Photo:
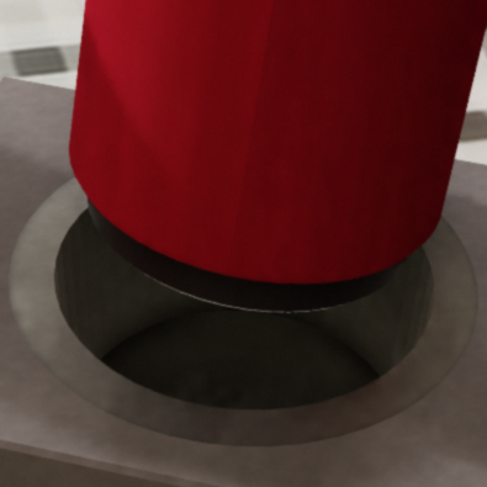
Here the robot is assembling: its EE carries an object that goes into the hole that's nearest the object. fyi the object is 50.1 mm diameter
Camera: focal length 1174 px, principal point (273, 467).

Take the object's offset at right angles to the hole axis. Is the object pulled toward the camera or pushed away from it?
pushed
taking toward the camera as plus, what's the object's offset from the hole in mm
-6.8 mm
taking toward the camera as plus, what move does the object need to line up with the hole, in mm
+6.8 mm
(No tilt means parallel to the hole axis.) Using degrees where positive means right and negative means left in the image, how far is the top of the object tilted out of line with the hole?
6°
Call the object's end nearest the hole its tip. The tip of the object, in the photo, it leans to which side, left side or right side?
left
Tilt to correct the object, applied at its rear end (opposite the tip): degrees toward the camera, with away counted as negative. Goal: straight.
6°
